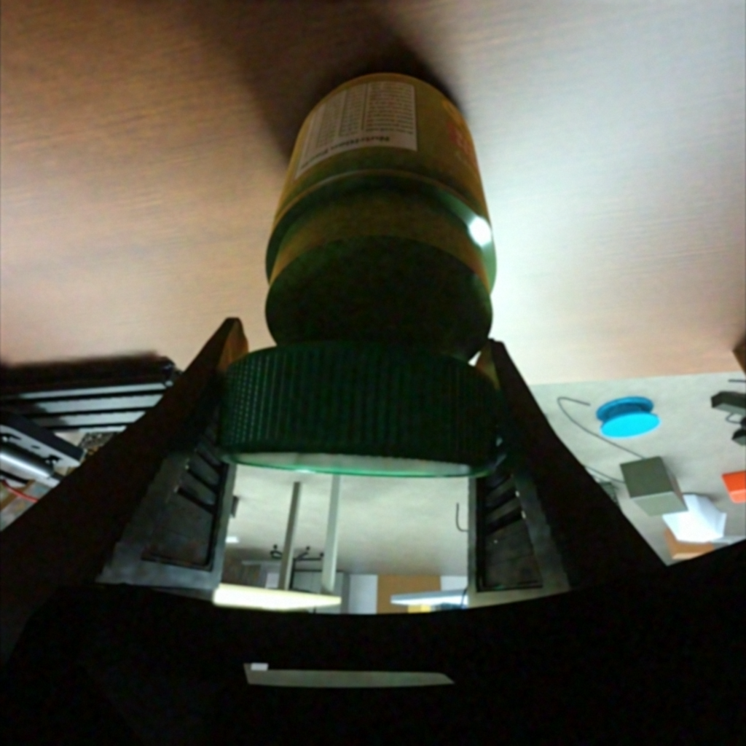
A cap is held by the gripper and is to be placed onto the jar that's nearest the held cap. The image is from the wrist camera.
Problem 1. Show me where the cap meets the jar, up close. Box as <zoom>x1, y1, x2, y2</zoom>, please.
<zoom>170, 90, 590, 510</zoom>
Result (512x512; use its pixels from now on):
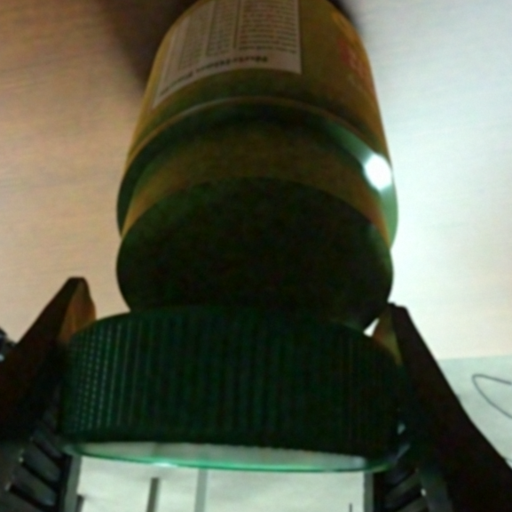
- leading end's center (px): [233, 365]
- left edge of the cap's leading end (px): [75, 356]

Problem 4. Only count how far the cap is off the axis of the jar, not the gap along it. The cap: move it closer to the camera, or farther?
Closer

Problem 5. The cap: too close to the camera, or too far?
Too far
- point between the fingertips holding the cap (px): [238, 308]
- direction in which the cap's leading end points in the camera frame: [0.05, -0.95, 0.30]
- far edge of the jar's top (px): [248, 366]

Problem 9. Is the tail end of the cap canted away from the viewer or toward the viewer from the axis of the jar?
away

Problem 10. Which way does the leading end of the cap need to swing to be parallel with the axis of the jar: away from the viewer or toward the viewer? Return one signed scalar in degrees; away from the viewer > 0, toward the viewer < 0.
17
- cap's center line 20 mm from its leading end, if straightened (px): [227, 454]

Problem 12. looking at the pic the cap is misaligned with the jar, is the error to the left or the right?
to the left

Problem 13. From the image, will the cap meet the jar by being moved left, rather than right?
No
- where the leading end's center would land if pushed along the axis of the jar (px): [236, 312]
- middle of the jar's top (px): [254, 294]
